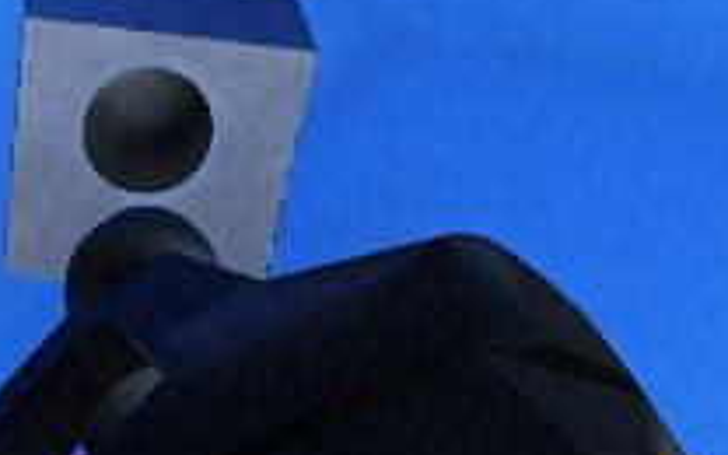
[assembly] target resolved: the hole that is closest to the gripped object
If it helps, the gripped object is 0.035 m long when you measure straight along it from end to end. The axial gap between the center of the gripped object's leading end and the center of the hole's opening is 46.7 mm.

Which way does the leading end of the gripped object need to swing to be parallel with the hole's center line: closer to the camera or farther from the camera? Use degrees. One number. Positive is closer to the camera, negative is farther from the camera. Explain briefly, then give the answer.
If it were straight, the gripped object would be seen about 26° from end-on
It's seen about 26° from end-on
Its rear end leans 26 - 26 = 0°
So: 0
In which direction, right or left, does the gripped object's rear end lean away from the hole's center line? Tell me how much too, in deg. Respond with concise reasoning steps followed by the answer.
Leading end at (147, 257)
30 mm back along its center line: (135, 386)
If it were straight, that would be at (139, 389)
The difference has a component of 4.0 px left
At about 10.01 px/mm, that's 4.0 / 10.01 = 0.4 mm
Its rear end leans asin(0.4 / 30) = 1° that way, so its leading end points right
So: 1 degree left
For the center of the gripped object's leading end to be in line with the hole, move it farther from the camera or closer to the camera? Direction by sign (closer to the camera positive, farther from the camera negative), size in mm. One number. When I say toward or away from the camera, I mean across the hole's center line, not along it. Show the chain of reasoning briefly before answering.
Leading end at (147, 257), hole at (146, 132)
Gap along the axis ≈ 46.7 mm
Pushed straight in, it lands at (154, 128)
Its miss has a component of 3.8 px closer to the camera
Scale that way ≈ 5.98 px/mm
Offset = 3.8 / 5.98 = 0.6 mm
So: -0.6
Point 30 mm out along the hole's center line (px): (141, 207)
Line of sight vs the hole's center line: 20 degrees
